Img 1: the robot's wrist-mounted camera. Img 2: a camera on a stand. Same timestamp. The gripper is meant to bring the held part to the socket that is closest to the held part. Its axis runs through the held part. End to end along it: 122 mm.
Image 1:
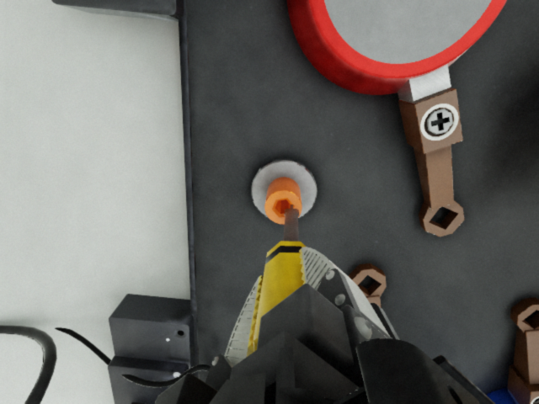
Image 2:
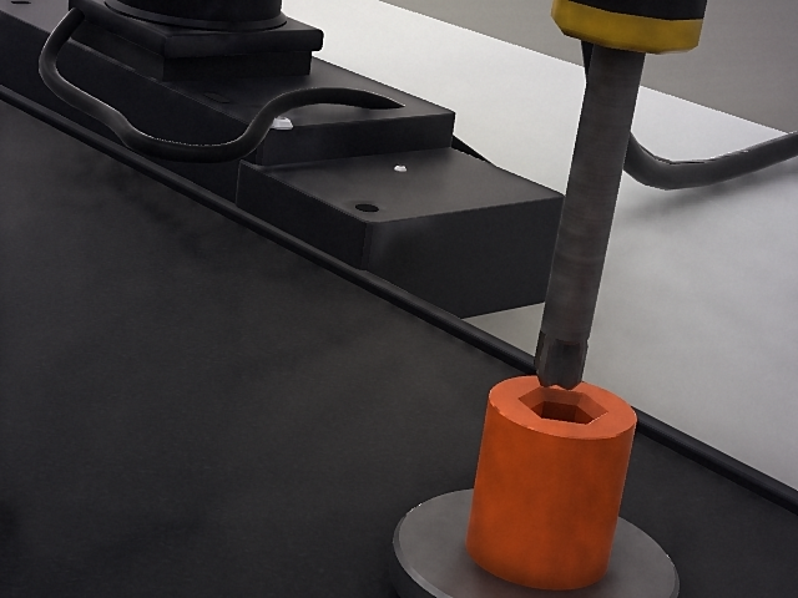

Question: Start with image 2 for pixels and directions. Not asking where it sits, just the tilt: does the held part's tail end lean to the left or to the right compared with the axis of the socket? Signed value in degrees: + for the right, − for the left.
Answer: 0.9
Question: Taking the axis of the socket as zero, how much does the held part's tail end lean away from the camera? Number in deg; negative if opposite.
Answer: 0.9
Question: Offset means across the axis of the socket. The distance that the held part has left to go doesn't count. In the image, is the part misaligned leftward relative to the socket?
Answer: Yes
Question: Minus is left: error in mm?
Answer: -2 mm
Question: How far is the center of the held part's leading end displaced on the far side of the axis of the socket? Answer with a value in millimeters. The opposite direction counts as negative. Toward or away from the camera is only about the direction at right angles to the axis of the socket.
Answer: -6
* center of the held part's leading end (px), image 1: (291, 209)
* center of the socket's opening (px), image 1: (283, 207)
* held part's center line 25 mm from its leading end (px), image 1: (291, 225)
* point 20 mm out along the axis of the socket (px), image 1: (282, 219)
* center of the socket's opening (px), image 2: (563, 405)
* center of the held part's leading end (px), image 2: (555, 383)
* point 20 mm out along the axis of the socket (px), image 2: (580, 306)
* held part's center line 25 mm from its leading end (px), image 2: (579, 254)
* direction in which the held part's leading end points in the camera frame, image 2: [-0.15, 0.93, 0.33]
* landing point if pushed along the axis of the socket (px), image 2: (549, 415)
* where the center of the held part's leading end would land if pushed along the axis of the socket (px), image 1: (291, 205)
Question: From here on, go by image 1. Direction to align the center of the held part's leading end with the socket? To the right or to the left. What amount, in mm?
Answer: left, 6 mm
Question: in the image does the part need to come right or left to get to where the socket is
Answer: left
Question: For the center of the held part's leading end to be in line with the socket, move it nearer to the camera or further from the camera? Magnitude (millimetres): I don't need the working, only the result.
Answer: further, 2 mm
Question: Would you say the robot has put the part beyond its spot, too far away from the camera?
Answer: No
